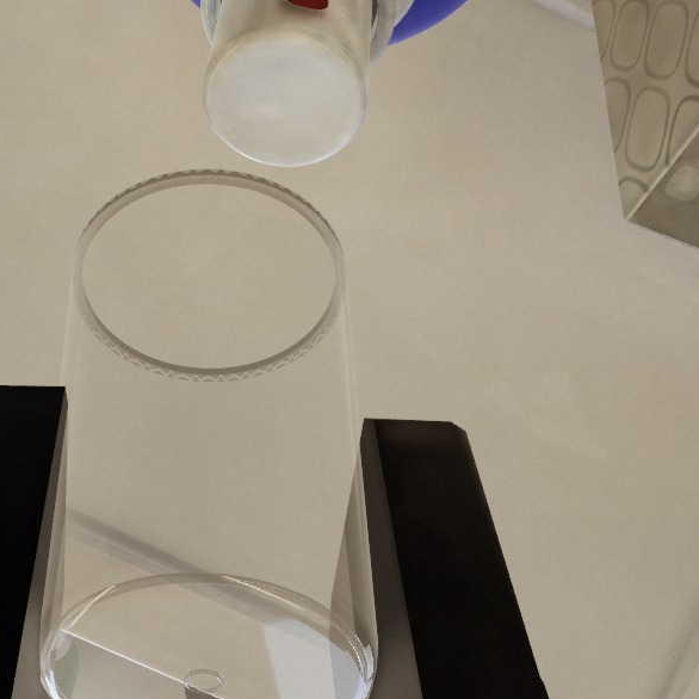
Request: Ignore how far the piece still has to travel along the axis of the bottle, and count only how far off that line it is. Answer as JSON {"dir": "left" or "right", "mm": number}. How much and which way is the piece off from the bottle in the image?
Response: {"dir": "left", "mm": 3.0}
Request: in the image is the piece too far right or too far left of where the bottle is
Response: too far left
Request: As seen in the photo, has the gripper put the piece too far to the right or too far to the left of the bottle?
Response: It has put it too far to the left.
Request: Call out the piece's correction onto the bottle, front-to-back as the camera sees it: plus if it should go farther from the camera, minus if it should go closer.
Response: -3.7 mm
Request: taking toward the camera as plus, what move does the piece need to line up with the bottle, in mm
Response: +3.7 mm
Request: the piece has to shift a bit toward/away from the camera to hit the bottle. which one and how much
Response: toward, 3.7 mm
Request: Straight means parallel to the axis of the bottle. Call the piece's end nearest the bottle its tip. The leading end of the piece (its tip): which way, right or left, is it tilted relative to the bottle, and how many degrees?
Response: Left, 8.6°
